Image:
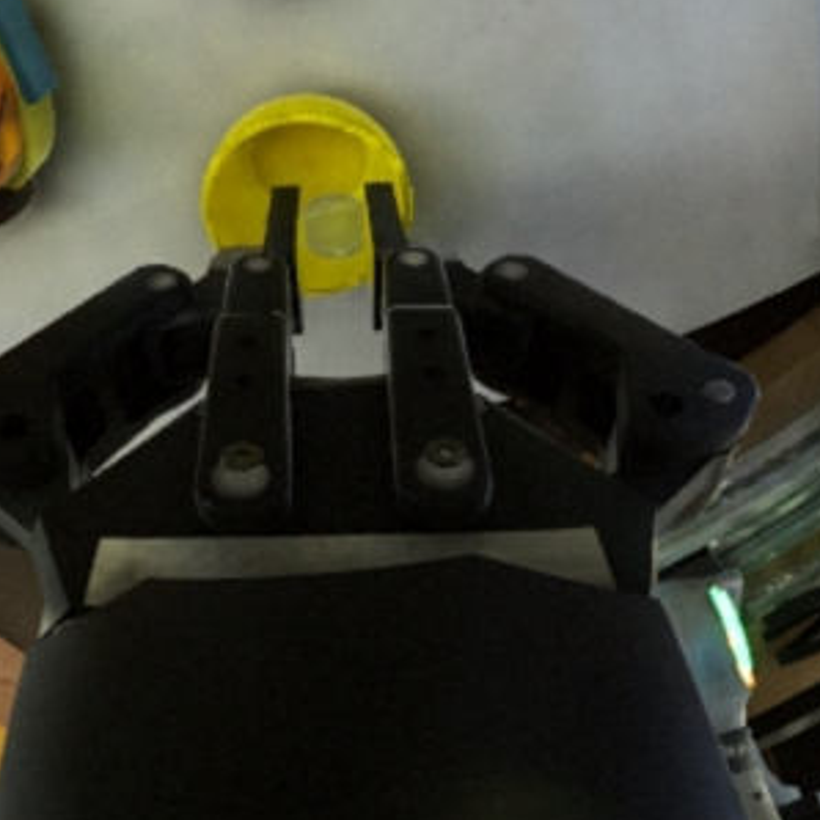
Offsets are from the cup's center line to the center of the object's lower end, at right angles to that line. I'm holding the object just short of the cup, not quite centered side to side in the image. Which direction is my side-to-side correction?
Leftward.

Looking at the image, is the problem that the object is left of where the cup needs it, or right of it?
It's right of it.

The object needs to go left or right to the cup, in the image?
Left
